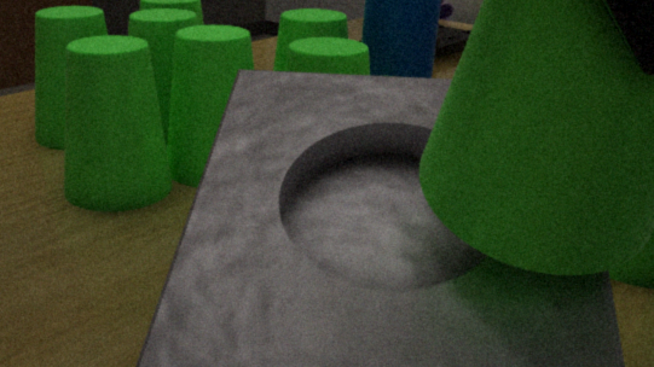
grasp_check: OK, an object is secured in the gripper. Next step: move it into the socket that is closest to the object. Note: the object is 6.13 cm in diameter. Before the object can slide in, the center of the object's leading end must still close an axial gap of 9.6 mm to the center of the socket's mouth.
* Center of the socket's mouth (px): (389, 197)
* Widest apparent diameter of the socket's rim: 227 px
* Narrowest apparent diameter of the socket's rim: 167 px
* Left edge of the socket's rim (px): (282, 181)
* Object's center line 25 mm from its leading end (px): (560, 114)
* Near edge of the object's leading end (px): (530, 271)
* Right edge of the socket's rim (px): (505, 215)
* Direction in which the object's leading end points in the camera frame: [-0.03, 0.74, 0.68]
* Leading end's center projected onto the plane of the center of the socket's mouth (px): (526, 210)
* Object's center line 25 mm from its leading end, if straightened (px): (550, 118)
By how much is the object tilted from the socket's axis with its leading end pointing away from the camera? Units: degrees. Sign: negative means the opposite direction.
-5
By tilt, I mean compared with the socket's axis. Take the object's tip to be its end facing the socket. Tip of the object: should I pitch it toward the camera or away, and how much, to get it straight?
Away, 5°
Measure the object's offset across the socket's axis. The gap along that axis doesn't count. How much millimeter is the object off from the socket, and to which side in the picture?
38.0 mm to the right
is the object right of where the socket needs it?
yes
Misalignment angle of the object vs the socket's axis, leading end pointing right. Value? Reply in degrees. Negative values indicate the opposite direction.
-6
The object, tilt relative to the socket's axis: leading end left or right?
Left
